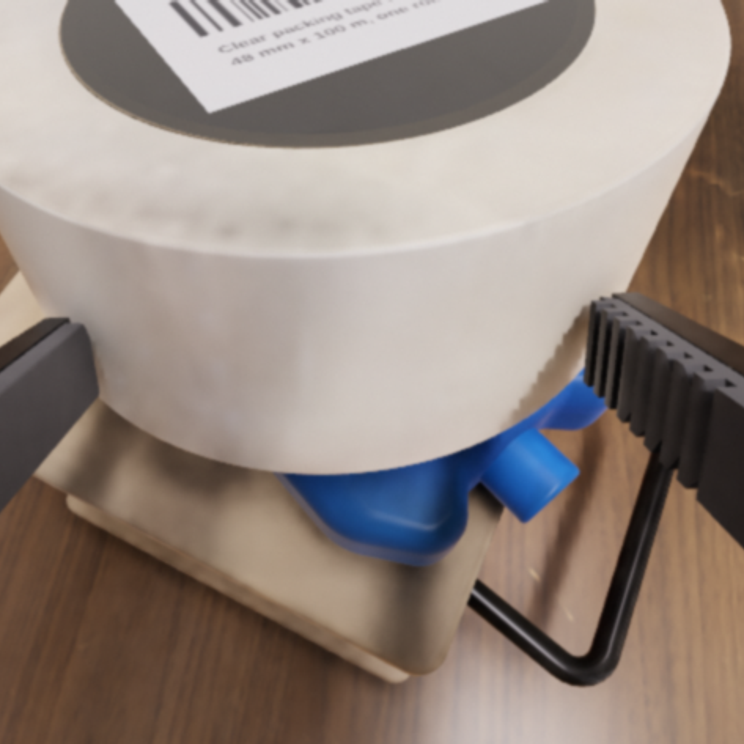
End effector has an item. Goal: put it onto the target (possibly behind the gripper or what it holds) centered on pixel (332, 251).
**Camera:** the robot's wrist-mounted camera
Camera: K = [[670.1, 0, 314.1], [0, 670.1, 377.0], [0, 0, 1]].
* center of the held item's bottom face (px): (330, 232)
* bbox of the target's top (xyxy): [56, 40, 658, 570]
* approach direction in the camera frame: [0.04, 0.44, 0.90]
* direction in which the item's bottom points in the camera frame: [0.04, 0.60, 0.80]
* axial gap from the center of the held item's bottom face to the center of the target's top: 15.1 mm
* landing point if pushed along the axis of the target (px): (331, 273)
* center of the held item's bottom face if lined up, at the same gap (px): (330, 209)
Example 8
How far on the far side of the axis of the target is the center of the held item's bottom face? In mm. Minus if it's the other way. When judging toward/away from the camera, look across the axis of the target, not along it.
-6.3
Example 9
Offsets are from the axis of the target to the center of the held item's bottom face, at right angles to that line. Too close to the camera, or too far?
Too close.
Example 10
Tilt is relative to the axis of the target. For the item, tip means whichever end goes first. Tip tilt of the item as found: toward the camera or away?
As found, the tip is tilted 11.0° toward the camera.
